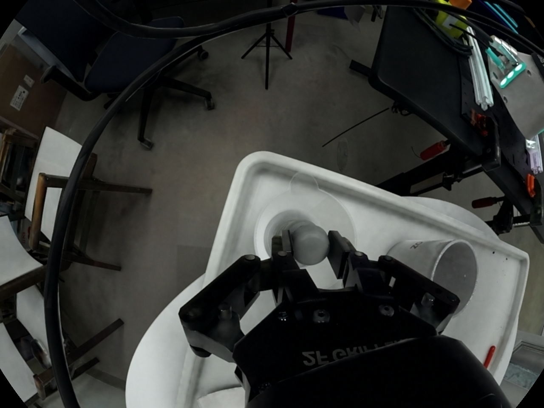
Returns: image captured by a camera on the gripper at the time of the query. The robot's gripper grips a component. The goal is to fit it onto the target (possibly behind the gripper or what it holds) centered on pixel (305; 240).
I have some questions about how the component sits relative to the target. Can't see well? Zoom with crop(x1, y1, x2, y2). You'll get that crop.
crop(250, 180, 350, 280)
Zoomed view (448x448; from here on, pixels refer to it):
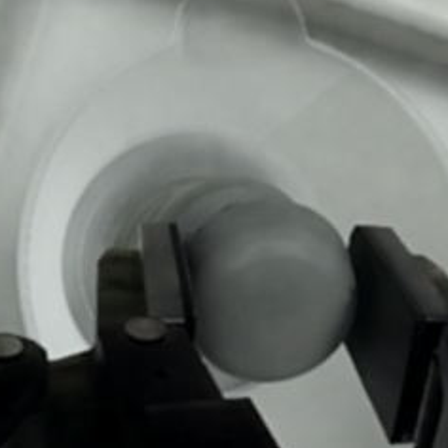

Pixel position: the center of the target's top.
(249, 269)

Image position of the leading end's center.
(263, 283)

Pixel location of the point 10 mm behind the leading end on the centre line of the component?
(273, 310)

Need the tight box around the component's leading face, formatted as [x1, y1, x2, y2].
[174, 199, 351, 360]

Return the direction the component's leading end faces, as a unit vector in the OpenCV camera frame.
[0.00, -0.27, 0.96]

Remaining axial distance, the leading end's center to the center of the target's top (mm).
Hard to tell from nearly end-on: about 0 to 16 mm. A side view would settle it.

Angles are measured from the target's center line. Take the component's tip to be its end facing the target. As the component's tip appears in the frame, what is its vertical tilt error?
Tip tilted up

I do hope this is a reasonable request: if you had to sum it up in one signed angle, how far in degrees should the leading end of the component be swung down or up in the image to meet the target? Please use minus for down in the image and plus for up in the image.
-24°

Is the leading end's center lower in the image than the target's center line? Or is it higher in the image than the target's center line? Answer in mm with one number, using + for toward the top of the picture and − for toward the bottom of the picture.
-2.3

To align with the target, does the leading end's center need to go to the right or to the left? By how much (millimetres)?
0.5 mm left

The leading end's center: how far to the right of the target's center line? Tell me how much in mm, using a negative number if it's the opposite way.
0.5
